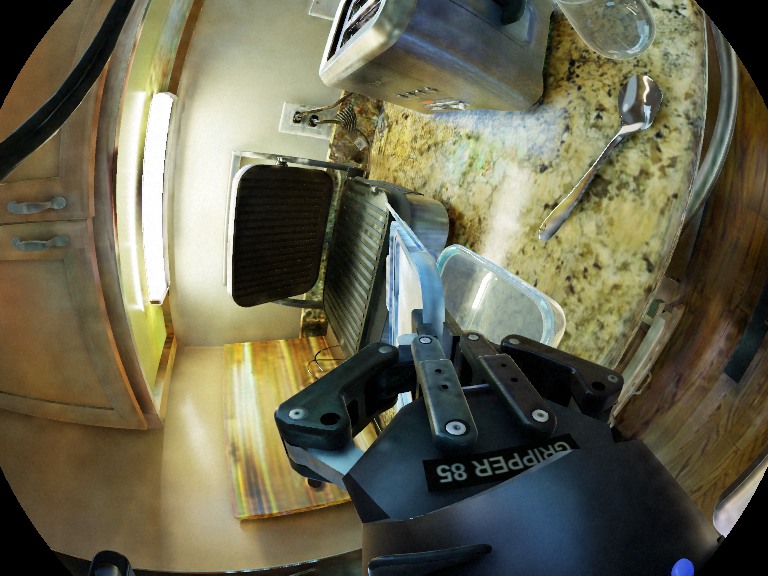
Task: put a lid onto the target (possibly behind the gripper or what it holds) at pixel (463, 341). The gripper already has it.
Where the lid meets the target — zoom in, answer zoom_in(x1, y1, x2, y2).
zoom_in(180, 70, 610, 500)
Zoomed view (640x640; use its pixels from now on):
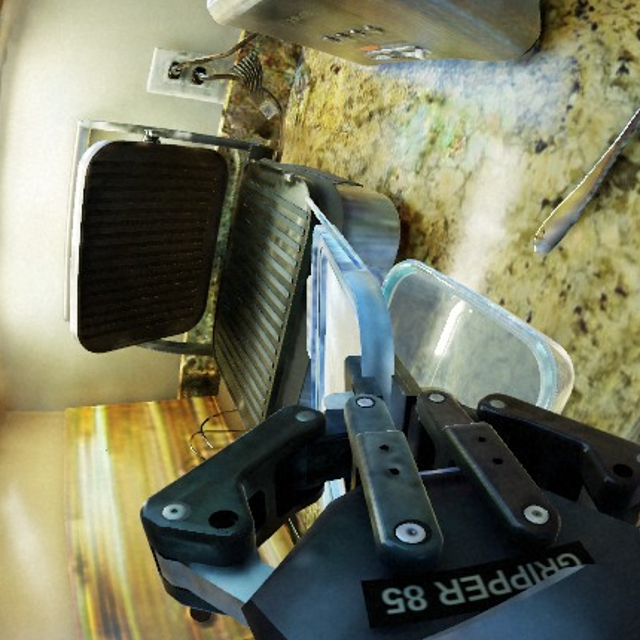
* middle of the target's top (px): (422, 403)
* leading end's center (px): (345, 391)
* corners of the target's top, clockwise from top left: (391, 247), (572, 357), (444, 569), (335, 426)
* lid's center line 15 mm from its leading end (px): (319, 392)
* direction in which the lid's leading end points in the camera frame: [1.00, -0.03, 0.07]
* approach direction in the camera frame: [0.89, 0.02, 0.46]
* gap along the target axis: 63.6 mm
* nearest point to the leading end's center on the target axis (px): (342, 412)
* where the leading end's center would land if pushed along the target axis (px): (426, 384)
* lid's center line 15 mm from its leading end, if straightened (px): (323, 392)
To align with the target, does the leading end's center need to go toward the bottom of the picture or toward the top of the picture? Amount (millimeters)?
12.4 mm down
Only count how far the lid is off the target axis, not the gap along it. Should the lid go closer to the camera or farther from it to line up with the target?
Farther
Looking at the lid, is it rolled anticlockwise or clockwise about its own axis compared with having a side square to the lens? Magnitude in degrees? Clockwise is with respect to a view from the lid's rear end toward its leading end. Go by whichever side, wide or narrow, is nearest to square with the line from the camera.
33° clockwise
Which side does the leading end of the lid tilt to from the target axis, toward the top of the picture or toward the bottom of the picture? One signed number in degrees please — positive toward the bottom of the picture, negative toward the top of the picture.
2
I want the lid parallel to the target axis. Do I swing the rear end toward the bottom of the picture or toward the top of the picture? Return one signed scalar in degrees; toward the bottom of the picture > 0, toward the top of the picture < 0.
2
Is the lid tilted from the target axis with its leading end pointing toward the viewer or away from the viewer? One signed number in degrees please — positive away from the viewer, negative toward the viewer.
-23
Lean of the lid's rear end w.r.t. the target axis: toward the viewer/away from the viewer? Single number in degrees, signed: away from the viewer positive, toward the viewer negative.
23
